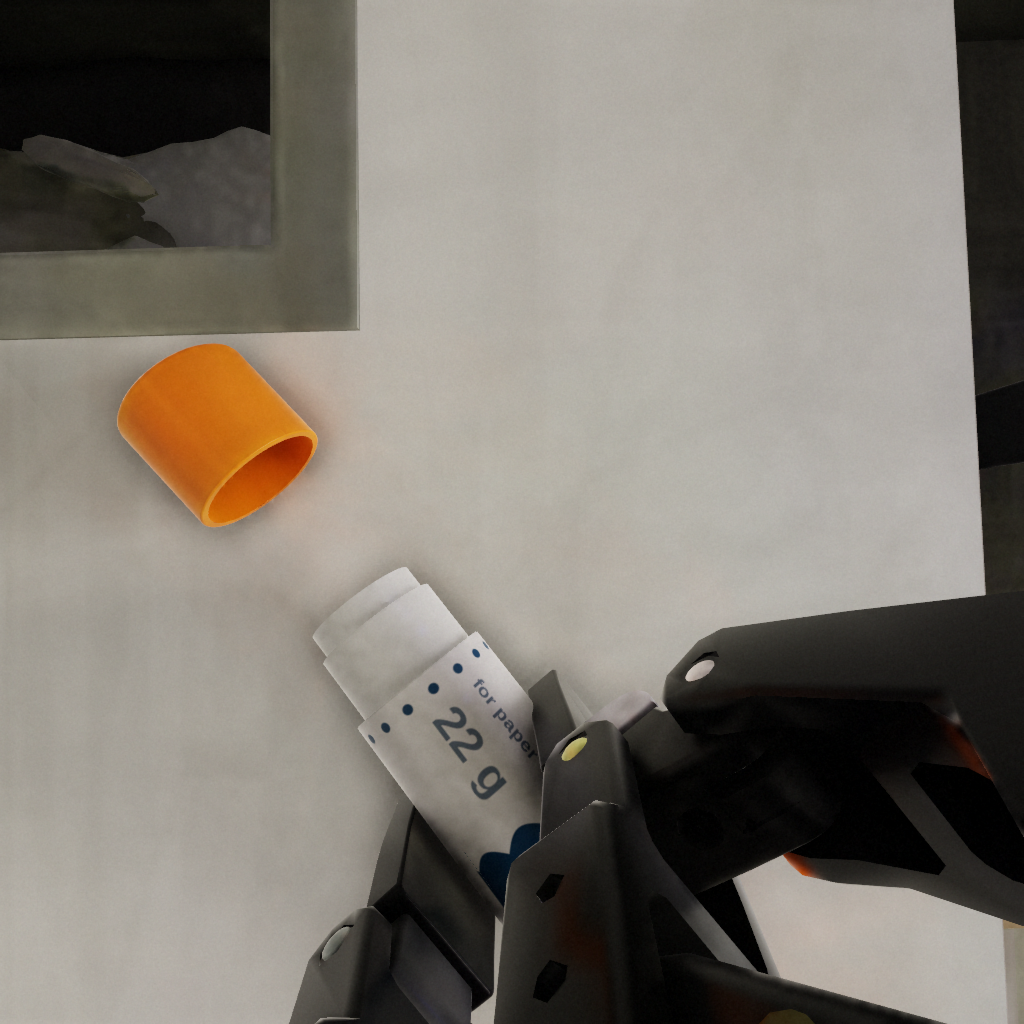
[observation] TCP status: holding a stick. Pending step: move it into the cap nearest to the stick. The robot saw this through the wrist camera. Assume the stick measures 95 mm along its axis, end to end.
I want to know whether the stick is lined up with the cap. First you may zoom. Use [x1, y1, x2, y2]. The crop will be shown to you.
[120, 250, 690, 820]
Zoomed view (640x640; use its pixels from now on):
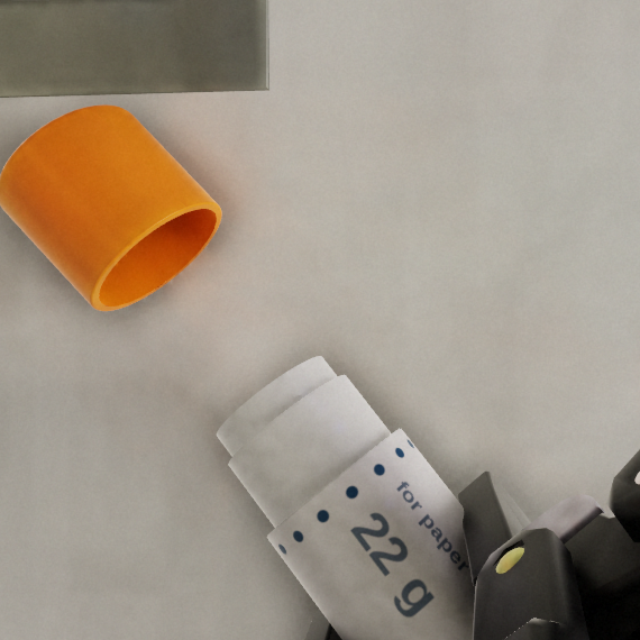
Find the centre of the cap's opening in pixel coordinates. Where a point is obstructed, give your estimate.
[160, 258]
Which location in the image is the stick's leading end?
[271, 396]
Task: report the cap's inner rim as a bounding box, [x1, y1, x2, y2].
[99, 209, 216, 306]
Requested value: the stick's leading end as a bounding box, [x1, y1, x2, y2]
[216, 356, 322, 436]
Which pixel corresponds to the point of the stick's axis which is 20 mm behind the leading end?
[343, 491]
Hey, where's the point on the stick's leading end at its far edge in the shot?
[278, 403]
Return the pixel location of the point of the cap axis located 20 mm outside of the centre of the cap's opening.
[237, 340]
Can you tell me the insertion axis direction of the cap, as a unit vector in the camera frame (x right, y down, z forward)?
[-0.69, -0.72, 0.05]
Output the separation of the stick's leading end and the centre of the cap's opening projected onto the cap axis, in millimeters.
32 mm
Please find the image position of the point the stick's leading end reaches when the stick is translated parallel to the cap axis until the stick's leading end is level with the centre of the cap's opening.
[144, 260]
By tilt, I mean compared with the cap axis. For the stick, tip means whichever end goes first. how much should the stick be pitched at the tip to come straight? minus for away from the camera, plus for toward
+4°
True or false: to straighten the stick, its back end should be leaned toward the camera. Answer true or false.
false
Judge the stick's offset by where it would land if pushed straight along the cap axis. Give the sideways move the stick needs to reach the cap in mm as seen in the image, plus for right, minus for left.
+2 mm
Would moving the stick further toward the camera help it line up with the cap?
No
